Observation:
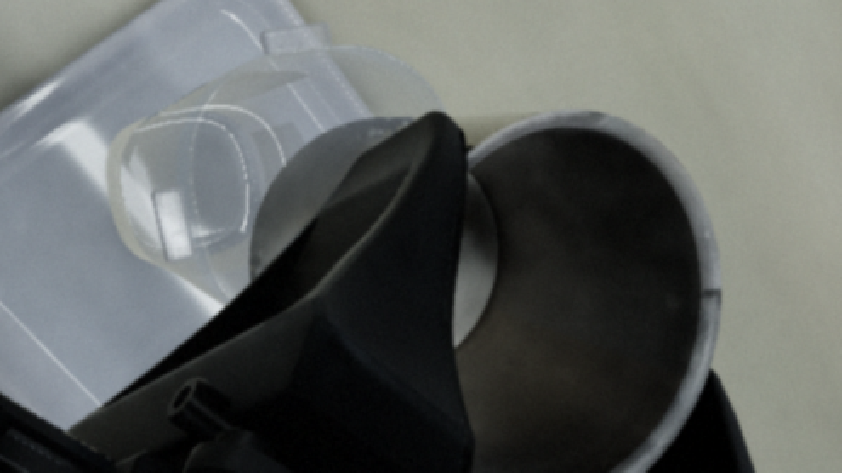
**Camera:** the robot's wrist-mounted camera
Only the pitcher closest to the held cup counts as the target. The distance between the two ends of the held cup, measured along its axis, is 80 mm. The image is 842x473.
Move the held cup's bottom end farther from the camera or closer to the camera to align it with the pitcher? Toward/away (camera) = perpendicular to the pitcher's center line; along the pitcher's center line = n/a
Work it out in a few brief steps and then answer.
Leading end at [382, 253], pitcher at [340, 188]
Gap along the axis ≈ 10.5 mm
Pushed straight in, it lands at [364, 250]
Its miss has a component of 30.5 px farther from the camera
Scale that way ≈ 3.44 px/mm
Offset = 30.5 / 3.44 = 8.9 mm
Answer: Closer
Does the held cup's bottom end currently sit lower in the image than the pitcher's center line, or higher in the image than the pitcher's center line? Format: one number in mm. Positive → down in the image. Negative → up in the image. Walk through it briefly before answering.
Leading end at [382, 253], pitcher at [340, 188]
Gap along the axis ≈ 10.5 mm
Pushed straight in, it lands at [364, 250]
Its miss has a component of 59.6 px down in the image
Scale that way ≈ 3.78 px/mm
Offset = 59.6 / 3.78 = 15.8 mm
Answer: 15.8
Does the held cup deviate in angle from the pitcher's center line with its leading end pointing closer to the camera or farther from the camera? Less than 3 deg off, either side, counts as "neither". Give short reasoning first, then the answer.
If it were straight, the held cup would be seen about 27° from end-on
It's seen about 26° from end-on
Its rear end leans 27 - 26 = 1° closer to the camera, so its leading end points farther from the camera
Answer: neither
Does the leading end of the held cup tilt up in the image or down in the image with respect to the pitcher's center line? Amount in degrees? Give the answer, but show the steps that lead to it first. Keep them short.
Leading end at [382, 253]
50 mm back along its center line: [483, 285]
If it were straight, that would be at [491, 271]
The difference has a component of 13.8 px down in the image
At about 4.93 px/mm, that's 13.8 / 4.93 = 2.8 mm
Its rear end leans asin(2.8 / 50) = 3° that way, so its leading end points up in the image
Answer: Up, 3 deg
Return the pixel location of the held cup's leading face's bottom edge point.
[365, 389]
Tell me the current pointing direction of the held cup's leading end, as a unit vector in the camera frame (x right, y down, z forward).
[-0.47, -0.04, 0.88]
